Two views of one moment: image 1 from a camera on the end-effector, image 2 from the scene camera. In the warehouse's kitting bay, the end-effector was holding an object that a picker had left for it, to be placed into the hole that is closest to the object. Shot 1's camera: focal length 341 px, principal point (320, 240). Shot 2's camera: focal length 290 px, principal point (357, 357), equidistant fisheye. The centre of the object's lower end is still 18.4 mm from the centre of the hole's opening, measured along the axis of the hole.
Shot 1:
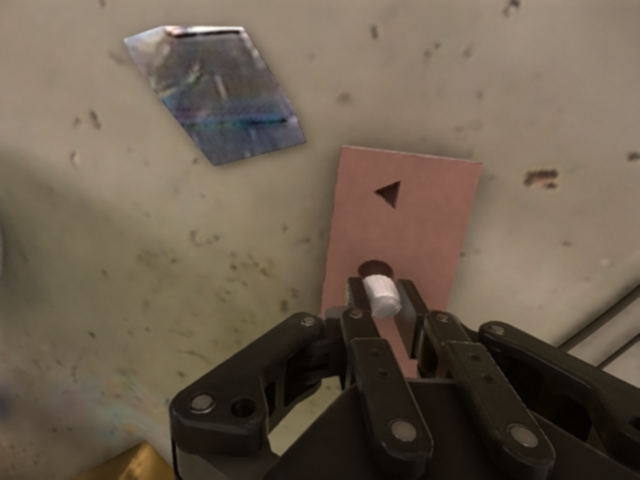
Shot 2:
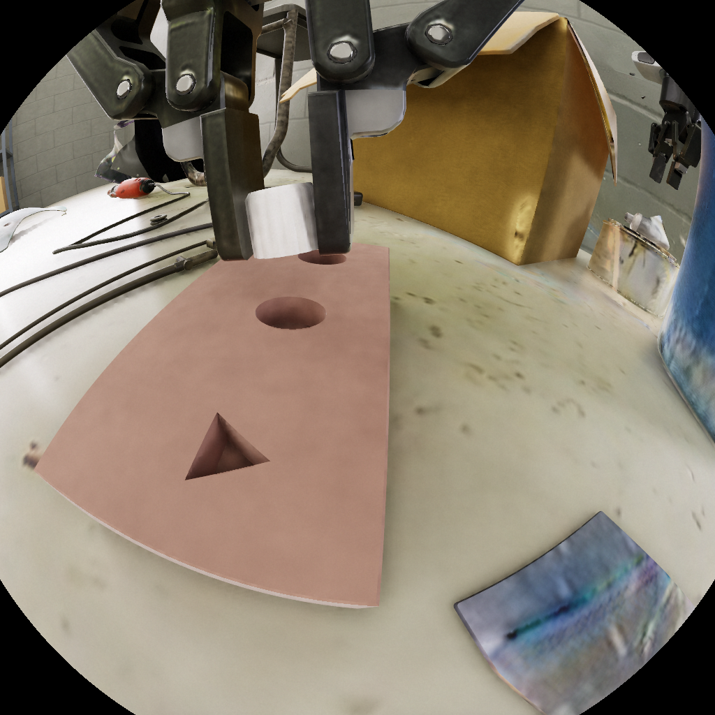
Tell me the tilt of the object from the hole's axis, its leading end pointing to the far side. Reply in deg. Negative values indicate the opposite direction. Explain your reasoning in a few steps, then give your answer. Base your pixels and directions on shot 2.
If it were straight, the object would be seen about 71° from end-on
It's seen about 80° from end-on
Its rear end leans 80 - 71 = 9° to the far side, so its leading end points to the near side
Final answer: -9
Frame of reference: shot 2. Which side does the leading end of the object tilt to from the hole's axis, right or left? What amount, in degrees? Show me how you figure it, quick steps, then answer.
Leading end at (290, 249)
10 mm back along its center line: (283, 210)
If it were straight, that would be at (291, 210)
The difference has a component of 7.3 px left
At about 4.18 px/mm, that's 7.3 / 4.18 = 1.7 mm
Its rear end leans asin(1.7 / 10) = 10° that way, so its leading end points right
Final answer: Right, 10 degrees
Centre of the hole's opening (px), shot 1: (375, 274)
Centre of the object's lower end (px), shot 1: (376, 288)
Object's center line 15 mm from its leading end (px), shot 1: (383, 305)
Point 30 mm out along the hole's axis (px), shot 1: (377, 299)
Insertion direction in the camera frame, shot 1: [0.13, -0.29, 0.95]
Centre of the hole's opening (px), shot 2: (290, 311)
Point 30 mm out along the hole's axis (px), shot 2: (291, 204)
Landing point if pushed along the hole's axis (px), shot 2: (290, 312)
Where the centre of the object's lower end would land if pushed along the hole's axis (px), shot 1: (375, 274)
